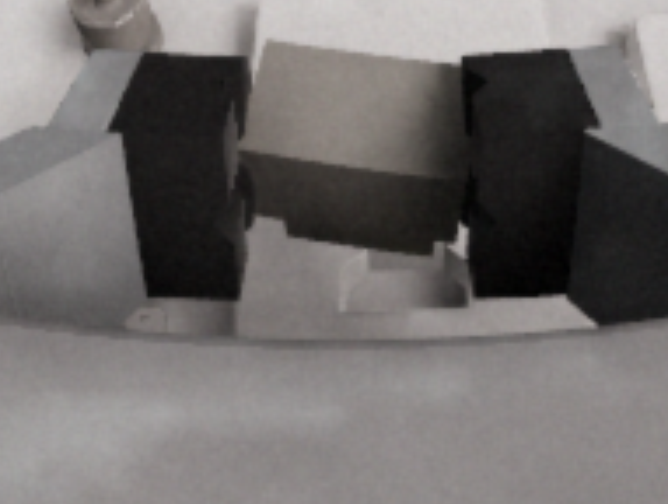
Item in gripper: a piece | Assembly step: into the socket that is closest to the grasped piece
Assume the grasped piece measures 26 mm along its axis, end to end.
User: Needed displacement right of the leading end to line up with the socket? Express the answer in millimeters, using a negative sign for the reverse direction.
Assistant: +4.9

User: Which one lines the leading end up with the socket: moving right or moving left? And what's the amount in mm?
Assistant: right, 4.9 mm

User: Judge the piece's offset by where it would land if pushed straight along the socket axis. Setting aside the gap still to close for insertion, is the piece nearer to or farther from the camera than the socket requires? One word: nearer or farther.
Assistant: nearer

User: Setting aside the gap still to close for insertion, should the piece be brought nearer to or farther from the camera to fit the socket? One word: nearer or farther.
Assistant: farther

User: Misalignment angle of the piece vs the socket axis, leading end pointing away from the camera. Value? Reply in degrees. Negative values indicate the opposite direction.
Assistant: 0

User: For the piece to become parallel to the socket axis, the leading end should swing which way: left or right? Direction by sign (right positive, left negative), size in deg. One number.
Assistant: +1

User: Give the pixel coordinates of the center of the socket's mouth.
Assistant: [406, 277]

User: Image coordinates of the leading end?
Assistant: [365, 216]

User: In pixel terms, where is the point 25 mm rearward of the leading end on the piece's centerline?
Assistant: [361, 112]

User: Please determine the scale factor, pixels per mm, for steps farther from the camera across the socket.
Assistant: 6.3

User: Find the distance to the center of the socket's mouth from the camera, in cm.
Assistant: 14.2 cm

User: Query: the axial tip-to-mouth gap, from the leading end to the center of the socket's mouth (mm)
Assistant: 31.1 mm

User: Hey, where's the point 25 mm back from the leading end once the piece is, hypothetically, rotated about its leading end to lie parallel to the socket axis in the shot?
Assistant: [356, 112]

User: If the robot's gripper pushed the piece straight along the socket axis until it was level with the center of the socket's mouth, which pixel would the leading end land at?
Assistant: [372, 298]

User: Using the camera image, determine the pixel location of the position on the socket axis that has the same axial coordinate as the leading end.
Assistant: [407, 191]

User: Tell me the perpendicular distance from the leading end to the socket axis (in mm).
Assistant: 5.8 mm
